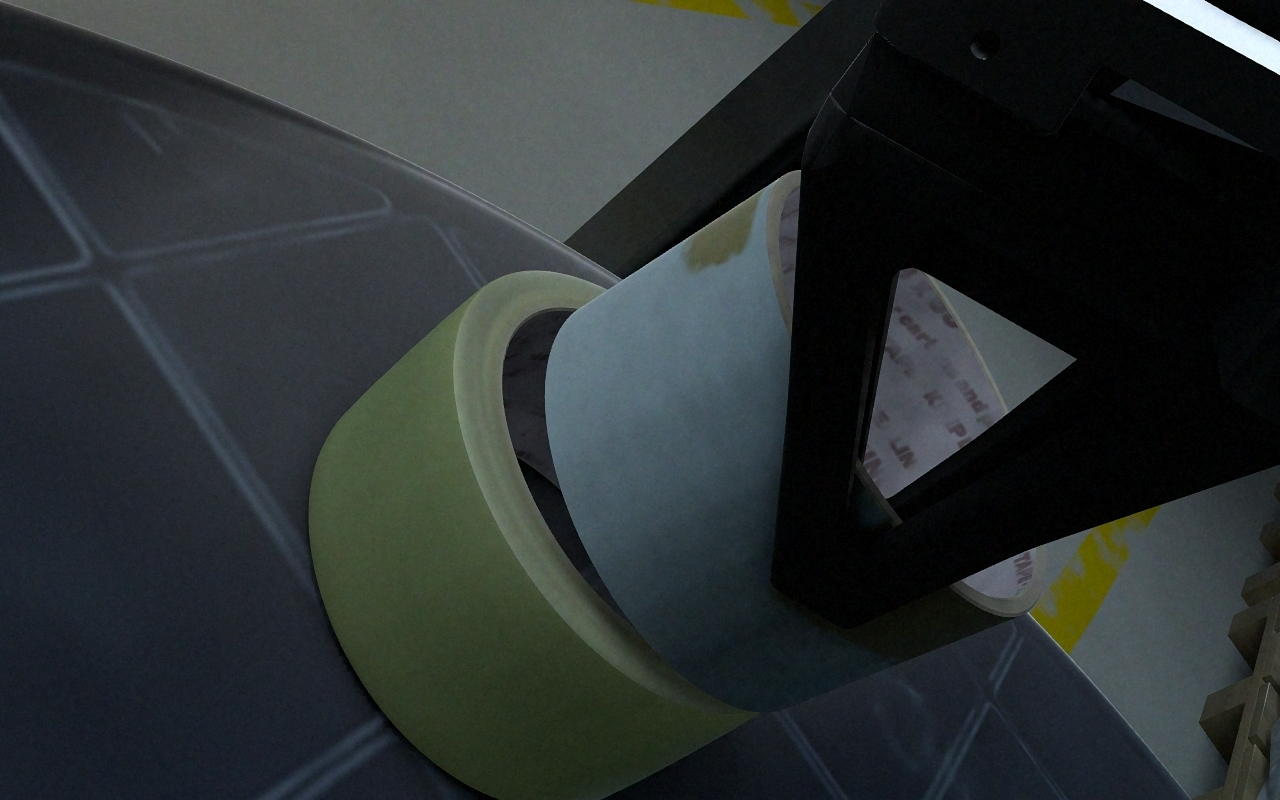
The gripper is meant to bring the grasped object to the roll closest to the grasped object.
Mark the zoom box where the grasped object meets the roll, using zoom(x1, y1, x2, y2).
zoom(280, 10, 1070, 800)
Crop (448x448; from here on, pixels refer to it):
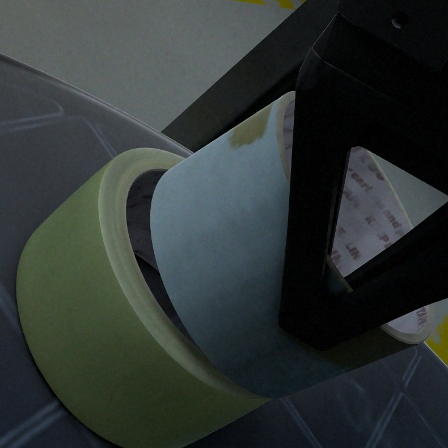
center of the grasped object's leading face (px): [238, 275]
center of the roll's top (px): [213, 263]
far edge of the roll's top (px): [268, 226]
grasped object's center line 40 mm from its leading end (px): [337, 223]
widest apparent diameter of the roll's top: 288 px
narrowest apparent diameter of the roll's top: 155 px
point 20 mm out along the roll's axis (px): [255, 233]
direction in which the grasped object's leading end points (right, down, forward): [-0.75, 0.44, 0.50]
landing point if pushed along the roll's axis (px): [227, 283]
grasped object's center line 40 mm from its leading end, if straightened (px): [328, 212]
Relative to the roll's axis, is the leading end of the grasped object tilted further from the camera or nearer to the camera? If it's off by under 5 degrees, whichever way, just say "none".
none
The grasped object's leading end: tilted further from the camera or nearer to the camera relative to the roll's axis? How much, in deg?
nearer, 1.4 degrees
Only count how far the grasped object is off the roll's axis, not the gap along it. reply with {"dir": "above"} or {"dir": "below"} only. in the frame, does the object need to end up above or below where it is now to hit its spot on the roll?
{"dir": "above"}
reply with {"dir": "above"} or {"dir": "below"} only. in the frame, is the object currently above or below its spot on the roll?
{"dir": "below"}
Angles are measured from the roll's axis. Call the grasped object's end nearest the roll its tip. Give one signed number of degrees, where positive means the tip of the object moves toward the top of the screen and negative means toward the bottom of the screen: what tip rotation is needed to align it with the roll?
-6.3
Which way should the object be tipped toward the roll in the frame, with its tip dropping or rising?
dropping
